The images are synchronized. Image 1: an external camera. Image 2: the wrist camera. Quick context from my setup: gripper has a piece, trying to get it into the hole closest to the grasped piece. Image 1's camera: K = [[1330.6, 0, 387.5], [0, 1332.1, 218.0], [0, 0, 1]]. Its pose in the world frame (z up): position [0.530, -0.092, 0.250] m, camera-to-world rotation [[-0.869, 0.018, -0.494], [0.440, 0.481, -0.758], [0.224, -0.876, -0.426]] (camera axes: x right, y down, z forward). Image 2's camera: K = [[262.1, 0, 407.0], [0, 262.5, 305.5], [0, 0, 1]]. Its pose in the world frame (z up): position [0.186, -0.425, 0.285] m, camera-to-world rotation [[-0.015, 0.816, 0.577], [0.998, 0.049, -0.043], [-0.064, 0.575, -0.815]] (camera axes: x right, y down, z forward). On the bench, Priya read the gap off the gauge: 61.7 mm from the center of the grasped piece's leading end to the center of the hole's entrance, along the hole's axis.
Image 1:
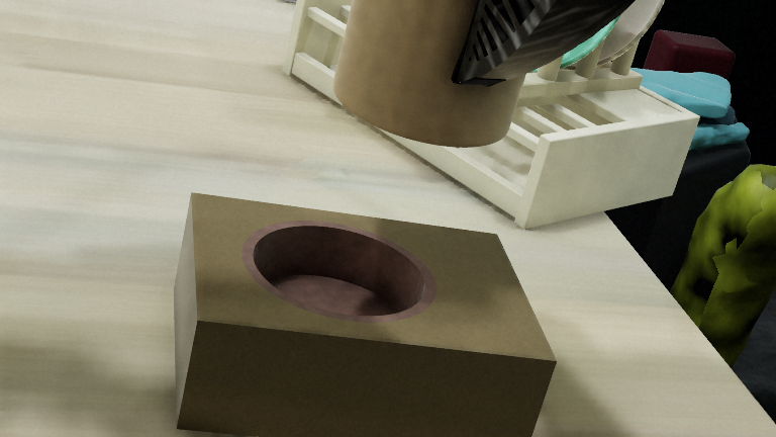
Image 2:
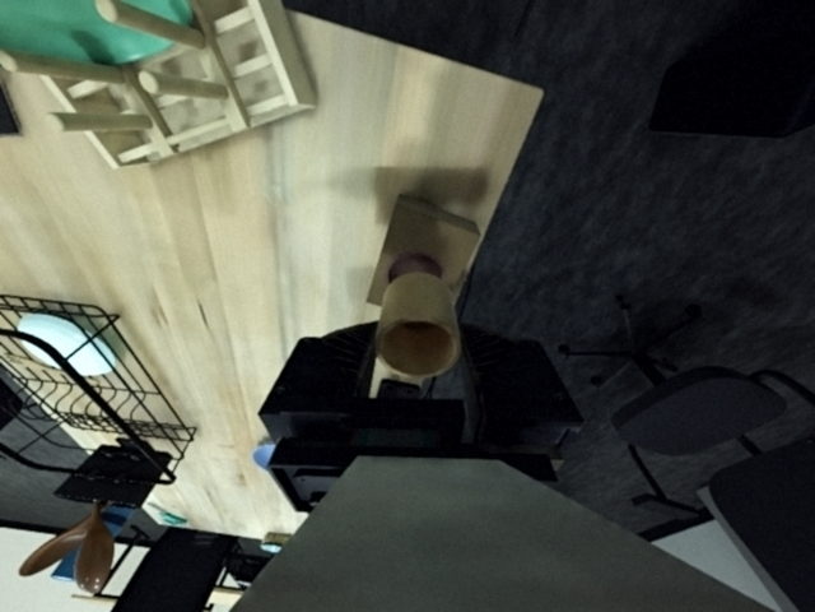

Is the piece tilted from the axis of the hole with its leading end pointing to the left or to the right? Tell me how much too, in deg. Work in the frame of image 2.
Left, 2°
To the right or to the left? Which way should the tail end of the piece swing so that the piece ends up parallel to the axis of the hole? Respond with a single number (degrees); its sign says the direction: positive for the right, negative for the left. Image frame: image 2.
-2
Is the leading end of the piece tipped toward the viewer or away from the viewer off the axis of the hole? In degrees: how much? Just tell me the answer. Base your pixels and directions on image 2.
0°
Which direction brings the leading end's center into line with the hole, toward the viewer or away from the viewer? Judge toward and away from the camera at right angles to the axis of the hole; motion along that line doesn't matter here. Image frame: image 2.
Away
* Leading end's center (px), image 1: (420, 106)
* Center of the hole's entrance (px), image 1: (339, 268)
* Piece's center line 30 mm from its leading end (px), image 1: (444, 18)
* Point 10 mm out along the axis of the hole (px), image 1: (346, 242)
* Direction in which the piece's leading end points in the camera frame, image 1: [-0.23, 0.86, 0.45]
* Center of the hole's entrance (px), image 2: (415, 279)
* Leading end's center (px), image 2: (417, 302)
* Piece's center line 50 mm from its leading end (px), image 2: (417, 343)
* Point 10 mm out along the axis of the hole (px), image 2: (415, 283)
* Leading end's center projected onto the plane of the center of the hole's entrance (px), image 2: (419, 268)
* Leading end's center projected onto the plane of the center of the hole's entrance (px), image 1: (378, 273)
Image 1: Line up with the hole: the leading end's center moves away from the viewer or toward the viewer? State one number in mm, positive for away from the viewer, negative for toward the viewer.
-3.5
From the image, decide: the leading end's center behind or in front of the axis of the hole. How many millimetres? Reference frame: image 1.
Behind, 3.5 mm
